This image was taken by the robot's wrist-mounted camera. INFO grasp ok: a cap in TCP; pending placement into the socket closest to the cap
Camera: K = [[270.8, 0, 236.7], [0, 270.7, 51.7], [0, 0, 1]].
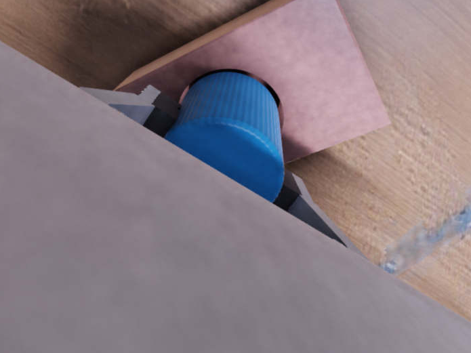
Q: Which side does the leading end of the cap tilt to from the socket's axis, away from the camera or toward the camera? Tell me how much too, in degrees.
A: 0°
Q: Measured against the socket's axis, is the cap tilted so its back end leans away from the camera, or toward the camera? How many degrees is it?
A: 0°
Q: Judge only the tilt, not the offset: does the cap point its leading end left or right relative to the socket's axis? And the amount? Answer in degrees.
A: 0°
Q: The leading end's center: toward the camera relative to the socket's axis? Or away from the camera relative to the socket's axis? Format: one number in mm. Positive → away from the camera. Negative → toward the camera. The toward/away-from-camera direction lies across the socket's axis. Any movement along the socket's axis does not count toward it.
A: -2
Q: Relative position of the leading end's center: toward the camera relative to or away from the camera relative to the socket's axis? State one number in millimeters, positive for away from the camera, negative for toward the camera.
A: -2
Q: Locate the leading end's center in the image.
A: (229, 116)
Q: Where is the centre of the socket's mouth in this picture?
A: (230, 118)
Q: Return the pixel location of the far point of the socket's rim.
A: (222, 160)
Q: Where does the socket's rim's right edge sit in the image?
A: (282, 127)
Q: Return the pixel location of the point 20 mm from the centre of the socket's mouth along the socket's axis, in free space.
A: (225, 148)
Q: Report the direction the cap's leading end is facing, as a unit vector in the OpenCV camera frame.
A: [0.07, -0.33, 0.94]
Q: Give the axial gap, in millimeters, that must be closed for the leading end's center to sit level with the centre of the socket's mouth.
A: 2 mm
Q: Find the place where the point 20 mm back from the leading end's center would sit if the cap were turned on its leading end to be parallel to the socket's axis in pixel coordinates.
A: (223, 147)
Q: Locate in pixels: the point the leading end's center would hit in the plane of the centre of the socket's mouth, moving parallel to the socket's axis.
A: (229, 114)
